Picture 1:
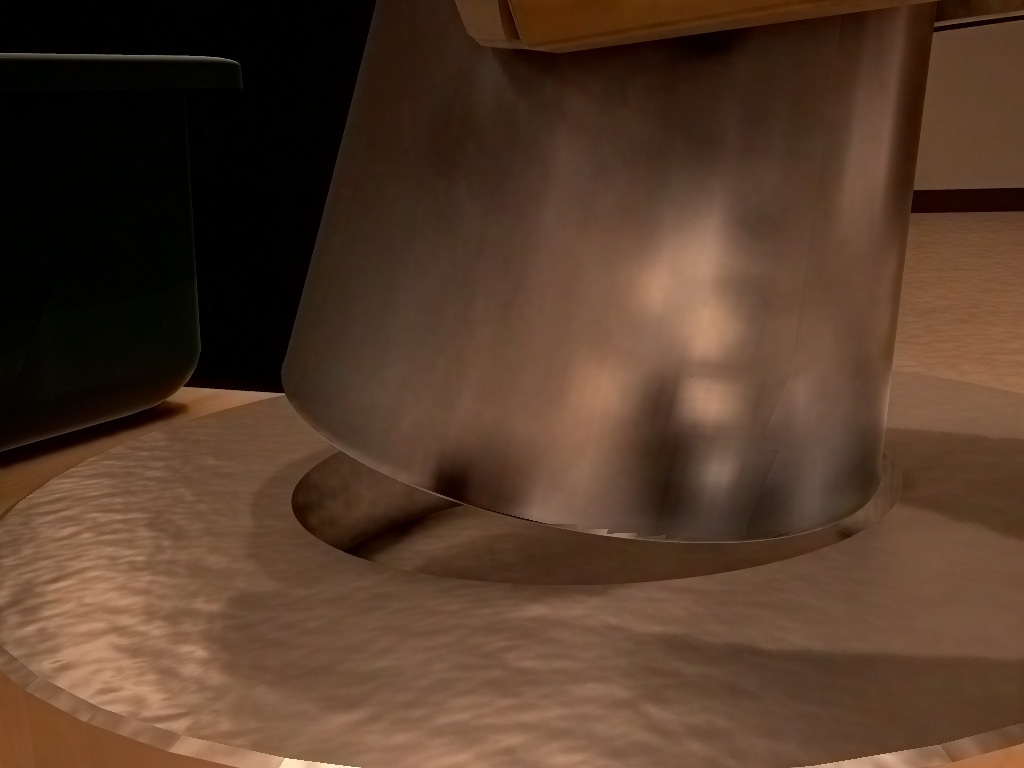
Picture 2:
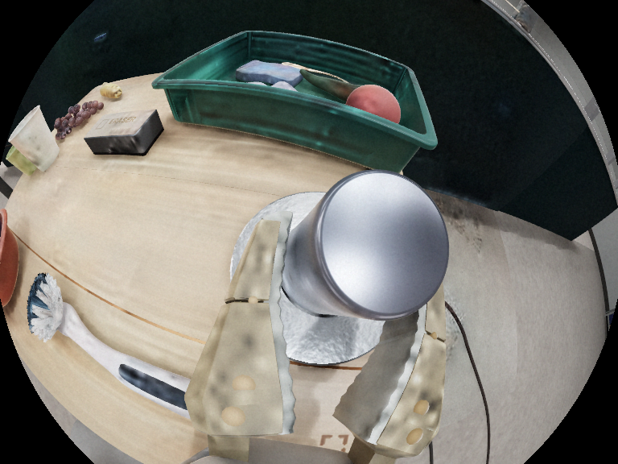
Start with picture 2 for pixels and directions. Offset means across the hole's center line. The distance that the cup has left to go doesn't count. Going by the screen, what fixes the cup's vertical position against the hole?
Bring it lower
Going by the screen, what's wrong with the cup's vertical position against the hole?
It's high
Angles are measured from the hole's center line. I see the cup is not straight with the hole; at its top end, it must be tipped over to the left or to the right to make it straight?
It must be tipped to the right.
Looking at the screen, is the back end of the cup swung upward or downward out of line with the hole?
downward
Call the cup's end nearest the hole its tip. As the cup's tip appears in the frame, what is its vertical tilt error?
Tip tilted up
